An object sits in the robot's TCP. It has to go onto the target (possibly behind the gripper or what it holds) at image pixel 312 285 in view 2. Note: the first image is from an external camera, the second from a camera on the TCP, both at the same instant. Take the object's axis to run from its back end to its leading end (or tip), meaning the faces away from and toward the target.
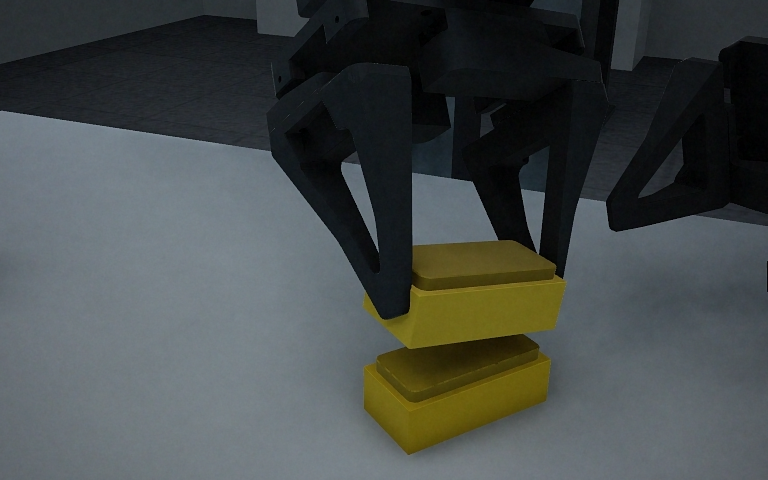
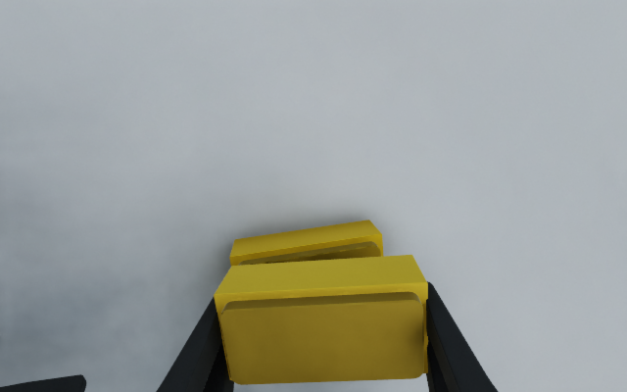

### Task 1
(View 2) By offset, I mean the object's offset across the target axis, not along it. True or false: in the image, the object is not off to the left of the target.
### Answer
True

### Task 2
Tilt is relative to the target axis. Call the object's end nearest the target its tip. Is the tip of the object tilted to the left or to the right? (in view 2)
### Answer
The tip is tilted to the right.

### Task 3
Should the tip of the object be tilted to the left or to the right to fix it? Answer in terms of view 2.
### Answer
The tip should be tilted to the left.

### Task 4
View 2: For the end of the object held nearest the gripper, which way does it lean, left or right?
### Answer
left

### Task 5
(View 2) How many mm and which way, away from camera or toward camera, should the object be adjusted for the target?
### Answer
2 mm away from the camera.
